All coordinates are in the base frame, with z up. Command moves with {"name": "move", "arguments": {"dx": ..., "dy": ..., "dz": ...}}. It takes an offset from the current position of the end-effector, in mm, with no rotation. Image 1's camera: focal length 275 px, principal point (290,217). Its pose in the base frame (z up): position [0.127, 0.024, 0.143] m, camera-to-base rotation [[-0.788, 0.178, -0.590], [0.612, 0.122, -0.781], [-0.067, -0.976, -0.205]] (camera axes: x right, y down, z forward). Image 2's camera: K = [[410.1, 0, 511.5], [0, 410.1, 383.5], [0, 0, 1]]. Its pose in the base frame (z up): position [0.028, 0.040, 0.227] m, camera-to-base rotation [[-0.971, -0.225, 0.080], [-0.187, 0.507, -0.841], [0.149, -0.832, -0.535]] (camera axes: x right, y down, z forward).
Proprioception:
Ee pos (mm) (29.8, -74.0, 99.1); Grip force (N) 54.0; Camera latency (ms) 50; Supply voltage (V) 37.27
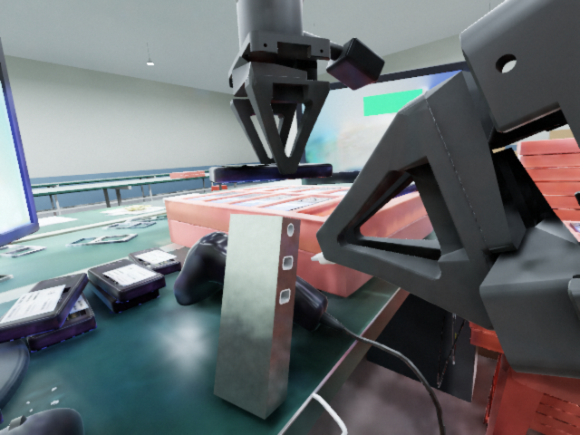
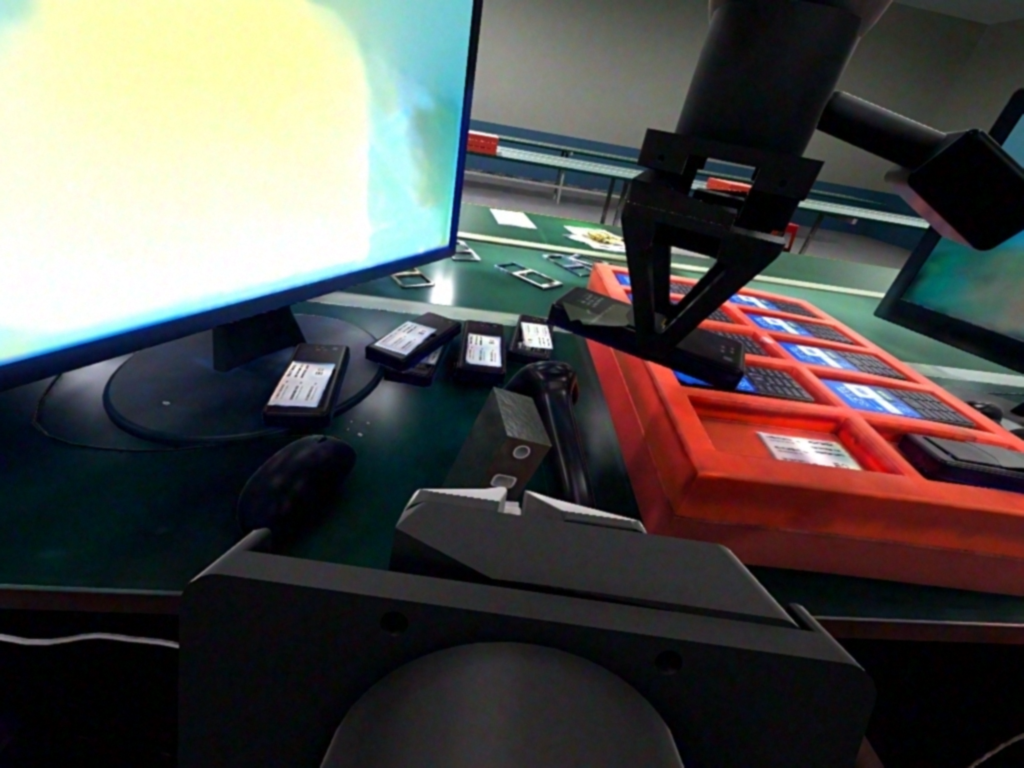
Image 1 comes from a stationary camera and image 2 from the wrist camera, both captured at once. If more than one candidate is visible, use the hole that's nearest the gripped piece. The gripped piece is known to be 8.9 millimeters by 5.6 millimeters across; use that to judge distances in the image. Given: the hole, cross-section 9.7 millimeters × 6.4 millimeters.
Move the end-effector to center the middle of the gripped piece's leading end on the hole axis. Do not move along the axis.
{"name": "move", "arguments": {"dx": -1.1, "dy": -0.5, "dz": -6.2}}
